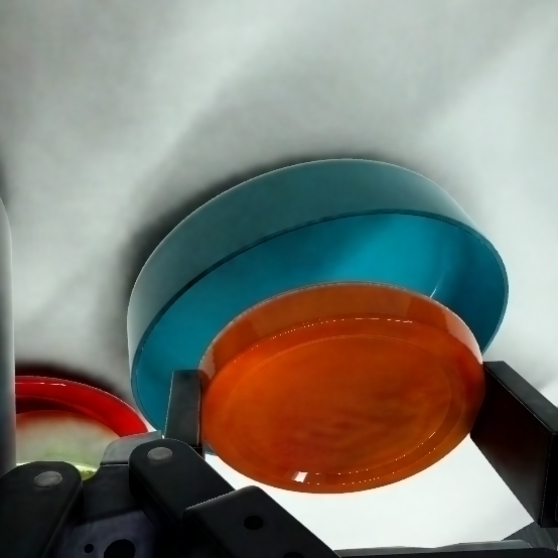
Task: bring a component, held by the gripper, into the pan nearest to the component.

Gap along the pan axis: 22.0 mm
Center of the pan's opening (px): [324, 356]
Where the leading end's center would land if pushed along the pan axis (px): [310, 317]
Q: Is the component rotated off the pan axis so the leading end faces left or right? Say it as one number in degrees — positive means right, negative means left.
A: 7
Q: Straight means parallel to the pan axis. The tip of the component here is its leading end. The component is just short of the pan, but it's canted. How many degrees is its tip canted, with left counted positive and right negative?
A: -7°
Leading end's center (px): [334, 381]
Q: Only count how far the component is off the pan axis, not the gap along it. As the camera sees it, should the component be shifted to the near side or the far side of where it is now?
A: the far side
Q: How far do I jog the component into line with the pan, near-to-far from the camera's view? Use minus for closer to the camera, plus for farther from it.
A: +20.3 mm
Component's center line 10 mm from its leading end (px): [340, 414]
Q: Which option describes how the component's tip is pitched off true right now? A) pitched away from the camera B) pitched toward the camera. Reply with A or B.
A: A
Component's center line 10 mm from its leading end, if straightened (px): [346, 414]
